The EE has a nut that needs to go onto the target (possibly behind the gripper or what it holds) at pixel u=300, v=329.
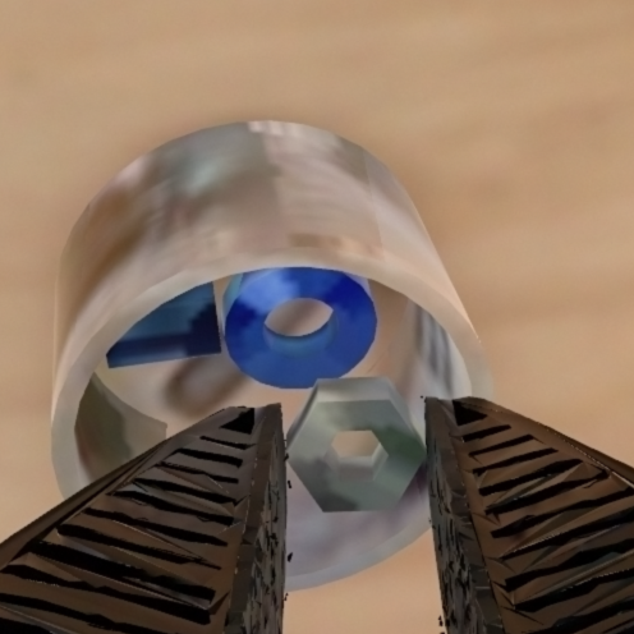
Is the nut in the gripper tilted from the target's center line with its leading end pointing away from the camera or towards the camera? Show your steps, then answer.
Leading end at [354, 431]
10 mm back along its center line: [357, 482]
If it were straight, that would be at [369, 505]
The difference has a component of 21.2 px towards the camera
At about 8.33 px/mm, that's 21.2 / 8.33 = 2.5 mm
Its rear end leans asin(2.5 / 10) = 14° that way, so its leading end points away from the camera
Answer: Away
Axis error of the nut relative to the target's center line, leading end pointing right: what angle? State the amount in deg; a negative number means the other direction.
4
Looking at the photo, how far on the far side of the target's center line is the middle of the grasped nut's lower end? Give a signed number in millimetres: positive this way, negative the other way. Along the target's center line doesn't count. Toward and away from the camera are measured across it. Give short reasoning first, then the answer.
Leading end at [354, 431], target at [300, 329]
Gap along the axis ≈ 17.2 mm
Pushed straight on, it lands at [332, 322]
Its miss has a component of 0.7 px towards the camera
Scale that way ≈ 7.71 px/mm
Offset = 0.7 / 7.71 = 0.1 mm
Answer: -0.1
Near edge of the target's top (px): [288, 267]
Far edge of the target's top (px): [312, 388]
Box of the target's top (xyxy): [224, 266, 376, 389]
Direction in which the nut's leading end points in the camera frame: [0.04, -0.31, 0.95]
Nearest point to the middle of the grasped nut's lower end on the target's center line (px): [319, 439]
